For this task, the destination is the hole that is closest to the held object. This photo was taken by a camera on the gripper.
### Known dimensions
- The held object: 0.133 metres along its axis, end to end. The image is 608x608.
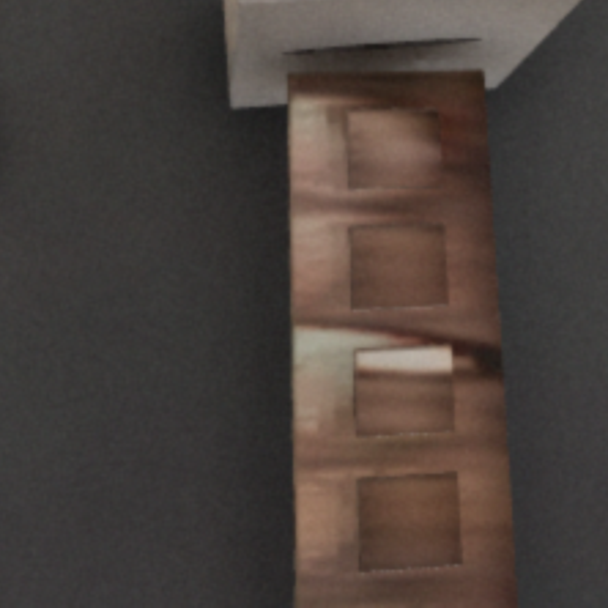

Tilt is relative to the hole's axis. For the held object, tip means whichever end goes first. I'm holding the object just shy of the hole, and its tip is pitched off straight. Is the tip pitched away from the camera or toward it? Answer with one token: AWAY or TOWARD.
AWAY
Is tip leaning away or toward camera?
away
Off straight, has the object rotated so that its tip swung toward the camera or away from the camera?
Away from the camera
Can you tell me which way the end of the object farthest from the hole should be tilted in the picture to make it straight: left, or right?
Right
